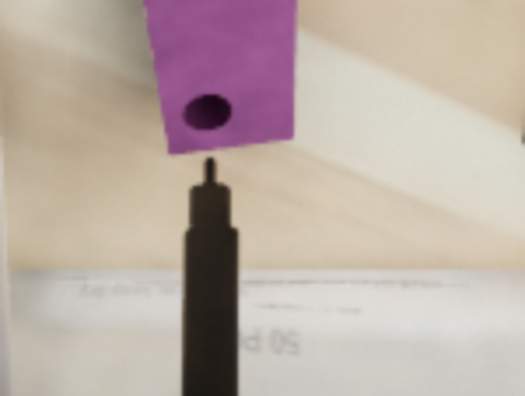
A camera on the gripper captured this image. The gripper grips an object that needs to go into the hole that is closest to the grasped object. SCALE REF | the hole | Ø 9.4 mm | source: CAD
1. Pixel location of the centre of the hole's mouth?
(207, 113)
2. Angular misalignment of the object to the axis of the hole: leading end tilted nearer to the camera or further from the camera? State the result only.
Nearer
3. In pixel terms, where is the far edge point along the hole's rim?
(208, 130)
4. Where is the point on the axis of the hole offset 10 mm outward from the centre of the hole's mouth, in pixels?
(209, 153)
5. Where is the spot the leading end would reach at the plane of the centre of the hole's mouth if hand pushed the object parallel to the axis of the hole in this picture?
(209, 147)
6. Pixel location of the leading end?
(210, 158)
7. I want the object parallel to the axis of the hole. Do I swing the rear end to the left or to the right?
Right
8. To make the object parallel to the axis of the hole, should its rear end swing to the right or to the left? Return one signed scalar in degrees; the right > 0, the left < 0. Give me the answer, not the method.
+3
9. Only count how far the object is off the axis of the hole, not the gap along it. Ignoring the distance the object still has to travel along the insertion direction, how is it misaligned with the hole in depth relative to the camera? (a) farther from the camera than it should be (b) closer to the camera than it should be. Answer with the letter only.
a
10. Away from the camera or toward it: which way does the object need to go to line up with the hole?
toward
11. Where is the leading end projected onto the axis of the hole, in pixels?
(207, 124)
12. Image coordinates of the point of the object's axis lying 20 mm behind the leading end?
(209, 253)
